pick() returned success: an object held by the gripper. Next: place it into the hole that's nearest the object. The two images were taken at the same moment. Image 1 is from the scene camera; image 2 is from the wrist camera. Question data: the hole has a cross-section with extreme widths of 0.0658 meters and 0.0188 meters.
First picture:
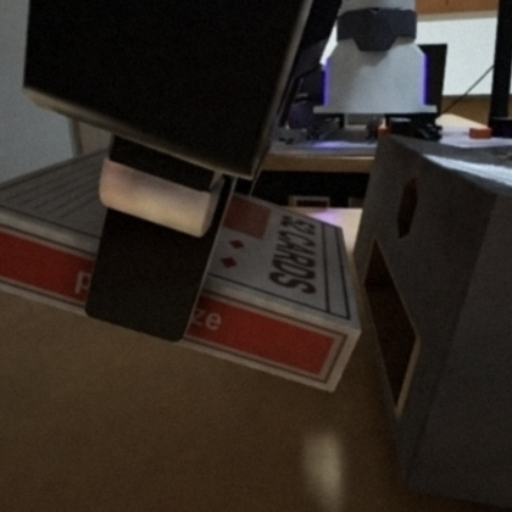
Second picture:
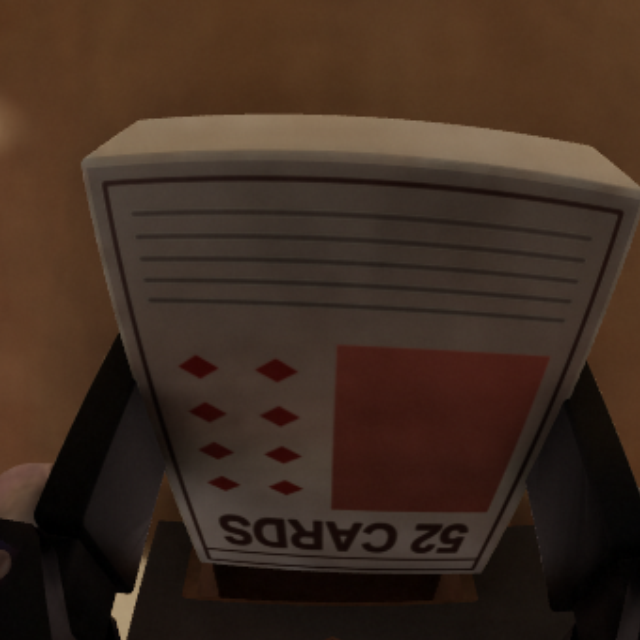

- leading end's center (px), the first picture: (339, 291)
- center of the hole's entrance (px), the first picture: (382, 302)
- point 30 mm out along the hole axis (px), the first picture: (283, 284)
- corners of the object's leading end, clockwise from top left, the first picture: (342, 226), (362, 331), (333, 394), (325, 268)
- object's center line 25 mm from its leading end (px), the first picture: (260, 265)
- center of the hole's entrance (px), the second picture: (330, 571)
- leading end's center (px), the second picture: (342, 539)
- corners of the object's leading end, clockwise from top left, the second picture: (212, 499), (473, 510), (482, 574), (199, 563)
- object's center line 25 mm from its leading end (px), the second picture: (346, 476)
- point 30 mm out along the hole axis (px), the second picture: (336, 489)
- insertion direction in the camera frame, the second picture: [-0.07, 0.84, 0.54]
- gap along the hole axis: 13.1 mm
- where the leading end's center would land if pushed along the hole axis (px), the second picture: (339, 571)
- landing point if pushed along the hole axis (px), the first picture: (381, 299)
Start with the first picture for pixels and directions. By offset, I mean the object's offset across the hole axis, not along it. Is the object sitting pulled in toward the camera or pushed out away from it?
Pushed out away from the camera, 2.0 mm.
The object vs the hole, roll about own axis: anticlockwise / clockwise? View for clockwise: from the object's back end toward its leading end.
clockwise
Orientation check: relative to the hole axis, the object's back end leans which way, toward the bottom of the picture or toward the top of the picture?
up
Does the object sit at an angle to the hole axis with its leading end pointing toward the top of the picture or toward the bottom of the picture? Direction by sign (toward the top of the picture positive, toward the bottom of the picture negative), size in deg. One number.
-7.6
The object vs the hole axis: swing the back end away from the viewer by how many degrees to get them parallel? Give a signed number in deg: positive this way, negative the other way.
+5.3
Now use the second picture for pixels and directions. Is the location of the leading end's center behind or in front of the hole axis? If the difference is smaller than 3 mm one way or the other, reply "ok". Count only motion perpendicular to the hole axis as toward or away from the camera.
ok
